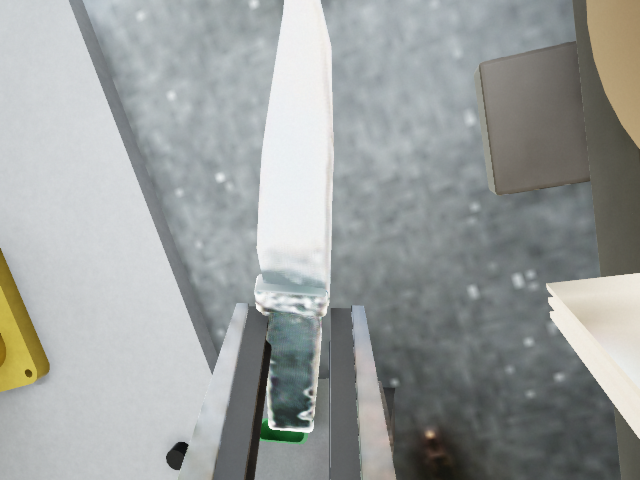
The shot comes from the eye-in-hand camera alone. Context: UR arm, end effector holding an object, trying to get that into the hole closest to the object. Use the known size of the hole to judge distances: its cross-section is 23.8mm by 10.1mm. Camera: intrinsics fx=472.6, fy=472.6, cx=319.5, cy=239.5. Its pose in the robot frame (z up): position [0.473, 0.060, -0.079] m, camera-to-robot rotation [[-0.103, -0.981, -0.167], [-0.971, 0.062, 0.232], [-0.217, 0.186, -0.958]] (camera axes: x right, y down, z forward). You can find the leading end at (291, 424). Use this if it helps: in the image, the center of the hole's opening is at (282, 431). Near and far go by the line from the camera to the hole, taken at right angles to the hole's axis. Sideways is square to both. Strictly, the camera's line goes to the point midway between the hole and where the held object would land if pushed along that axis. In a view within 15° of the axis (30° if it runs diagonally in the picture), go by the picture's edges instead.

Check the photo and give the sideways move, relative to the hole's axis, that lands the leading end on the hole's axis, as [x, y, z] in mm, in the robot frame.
[1.2, 8.5, -1.7]
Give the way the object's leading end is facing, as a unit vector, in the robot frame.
[-0.82, 0.25, -0.51]
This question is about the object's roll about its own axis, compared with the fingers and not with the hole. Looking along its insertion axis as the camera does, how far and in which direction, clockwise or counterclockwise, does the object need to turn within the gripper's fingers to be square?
It needs to turn 3° counterclockwise in the fingers.
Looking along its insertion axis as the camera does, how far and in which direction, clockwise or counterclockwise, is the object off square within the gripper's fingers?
It's 3° clockwise off square in the fingers.
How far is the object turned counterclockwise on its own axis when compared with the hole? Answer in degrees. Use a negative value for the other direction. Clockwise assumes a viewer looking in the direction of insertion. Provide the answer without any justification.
6
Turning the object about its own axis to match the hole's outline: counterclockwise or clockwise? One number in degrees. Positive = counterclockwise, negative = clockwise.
-6
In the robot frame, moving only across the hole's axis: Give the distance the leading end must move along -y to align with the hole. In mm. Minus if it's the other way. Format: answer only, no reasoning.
-8
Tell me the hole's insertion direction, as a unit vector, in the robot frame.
[-0.83, 0.00, -0.56]
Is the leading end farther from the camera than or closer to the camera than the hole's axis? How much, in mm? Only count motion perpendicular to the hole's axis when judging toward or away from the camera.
closer, 7 mm
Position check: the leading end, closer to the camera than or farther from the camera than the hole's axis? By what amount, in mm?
closer, 7 mm
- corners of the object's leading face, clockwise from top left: (271, 415), (313, 419), (312, 434), (268, 430)
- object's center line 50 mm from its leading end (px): (291, 368)
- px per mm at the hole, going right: 2.0
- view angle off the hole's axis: 29°
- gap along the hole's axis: 12 mm
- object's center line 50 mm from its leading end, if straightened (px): (261, 371)
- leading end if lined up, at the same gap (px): (275, 420)
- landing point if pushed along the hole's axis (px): (297, 435)
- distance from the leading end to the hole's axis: 9 mm
